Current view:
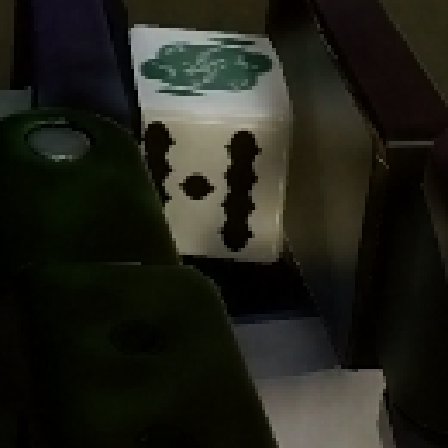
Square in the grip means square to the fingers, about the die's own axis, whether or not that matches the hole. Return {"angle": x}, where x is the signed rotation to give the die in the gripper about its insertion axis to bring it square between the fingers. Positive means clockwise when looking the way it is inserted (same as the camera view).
{"angle": -11}

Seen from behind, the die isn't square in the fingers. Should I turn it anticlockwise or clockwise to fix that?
anticlockwise

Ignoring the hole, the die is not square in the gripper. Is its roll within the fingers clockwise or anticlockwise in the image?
Clockwise

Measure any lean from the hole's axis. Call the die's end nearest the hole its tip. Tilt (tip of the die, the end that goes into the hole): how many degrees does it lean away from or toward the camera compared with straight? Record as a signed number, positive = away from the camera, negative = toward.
10°

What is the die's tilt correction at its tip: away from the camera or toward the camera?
The tip needs 10° toward the camera.

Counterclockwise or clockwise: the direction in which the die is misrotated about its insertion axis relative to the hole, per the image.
clockwise

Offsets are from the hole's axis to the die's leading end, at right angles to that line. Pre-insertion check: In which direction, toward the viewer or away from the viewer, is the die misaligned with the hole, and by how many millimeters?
Away from the viewer, 4.6 mm

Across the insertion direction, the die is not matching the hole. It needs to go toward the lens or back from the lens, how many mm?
Toward the lens, 4.6 mm.

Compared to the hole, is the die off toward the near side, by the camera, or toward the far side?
Toward the far side, 4.6 mm.
